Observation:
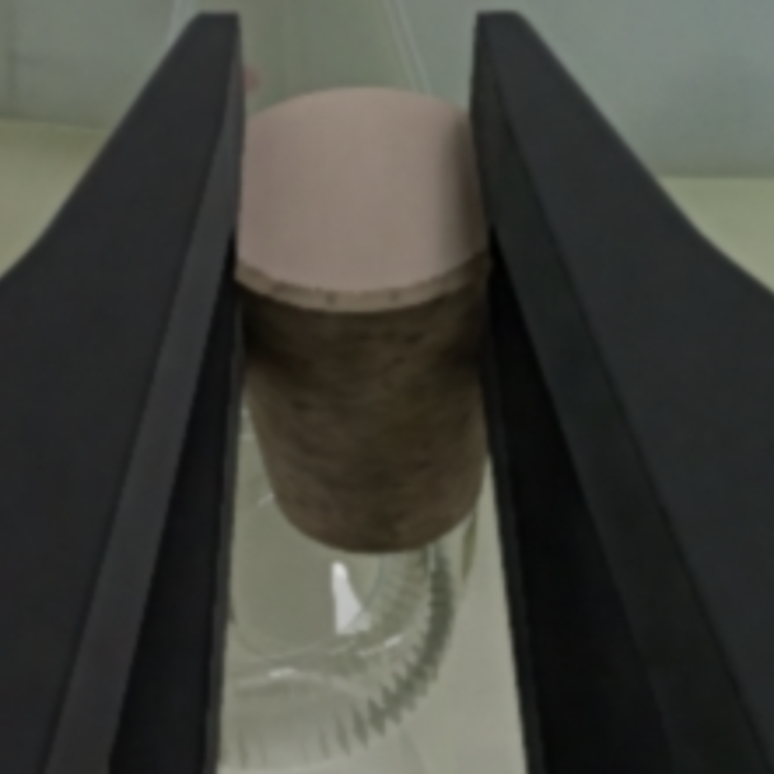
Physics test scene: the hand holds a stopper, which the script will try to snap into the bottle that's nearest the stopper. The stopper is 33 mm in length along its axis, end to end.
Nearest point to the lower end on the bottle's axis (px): (247, 528)
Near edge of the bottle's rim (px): (257, 655)
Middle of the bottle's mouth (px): (249, 537)
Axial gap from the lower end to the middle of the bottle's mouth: 1.4 mm
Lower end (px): (377, 479)
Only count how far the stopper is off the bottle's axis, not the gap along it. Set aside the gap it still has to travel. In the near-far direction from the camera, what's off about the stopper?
It's too far from the camera.
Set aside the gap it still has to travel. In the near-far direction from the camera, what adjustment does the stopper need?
Move it nearer the camera.
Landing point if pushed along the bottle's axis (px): (378, 488)
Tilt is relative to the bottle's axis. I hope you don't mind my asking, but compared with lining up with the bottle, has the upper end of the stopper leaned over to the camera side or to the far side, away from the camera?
Far side
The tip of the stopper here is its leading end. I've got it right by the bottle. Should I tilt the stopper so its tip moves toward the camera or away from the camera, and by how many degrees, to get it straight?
Tip away from the camera, 4°
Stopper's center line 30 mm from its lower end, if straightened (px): (366, 241)
